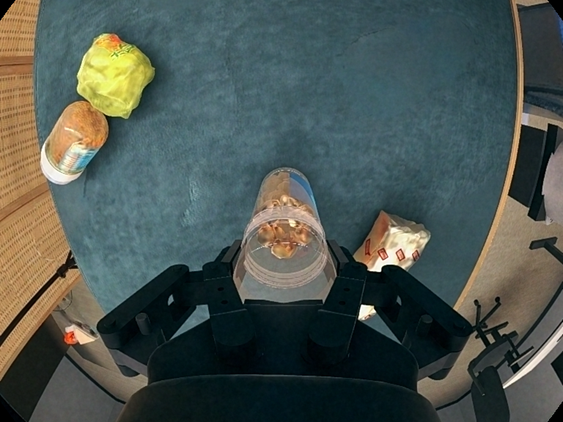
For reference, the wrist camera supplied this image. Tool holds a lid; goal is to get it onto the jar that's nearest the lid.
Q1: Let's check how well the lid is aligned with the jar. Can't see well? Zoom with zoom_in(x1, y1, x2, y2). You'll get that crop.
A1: zoom_in(180, 150, 350, 320)
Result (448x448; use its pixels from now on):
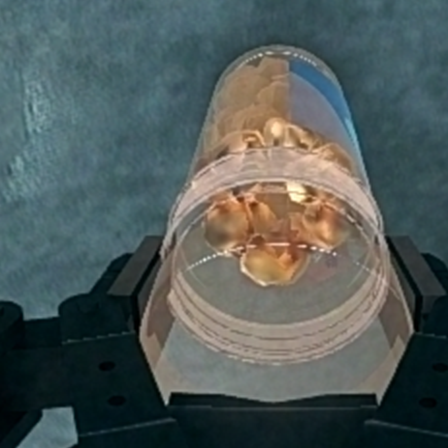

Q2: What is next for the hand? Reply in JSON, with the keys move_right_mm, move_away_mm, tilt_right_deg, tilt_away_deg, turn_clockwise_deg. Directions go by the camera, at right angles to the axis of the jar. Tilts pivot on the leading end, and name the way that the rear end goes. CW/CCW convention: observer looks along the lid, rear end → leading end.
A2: {"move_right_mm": -0.6, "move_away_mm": -0.3, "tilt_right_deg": -1, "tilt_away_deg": 5, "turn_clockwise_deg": 0}

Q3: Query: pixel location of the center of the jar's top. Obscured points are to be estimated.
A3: x=274, y=281

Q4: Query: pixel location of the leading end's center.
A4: x=276, y=319

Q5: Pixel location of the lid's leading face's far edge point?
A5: x=274, y=410

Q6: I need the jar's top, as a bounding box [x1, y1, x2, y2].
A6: [157, 176, 392, 365]

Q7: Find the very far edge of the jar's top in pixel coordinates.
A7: x=273, y=365

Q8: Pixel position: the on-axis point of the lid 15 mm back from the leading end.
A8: x=276, y=362

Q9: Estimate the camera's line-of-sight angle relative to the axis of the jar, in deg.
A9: 37 deg

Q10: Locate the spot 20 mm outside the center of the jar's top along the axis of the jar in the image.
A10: x=273, y=338

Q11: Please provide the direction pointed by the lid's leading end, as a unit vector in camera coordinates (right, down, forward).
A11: [0.01, -0.34, 0.94]

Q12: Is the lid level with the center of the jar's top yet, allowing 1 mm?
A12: no

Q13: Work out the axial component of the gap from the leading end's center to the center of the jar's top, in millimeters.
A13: 13.3 mm

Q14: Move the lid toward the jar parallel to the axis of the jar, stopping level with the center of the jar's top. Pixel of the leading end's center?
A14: x=277, y=282
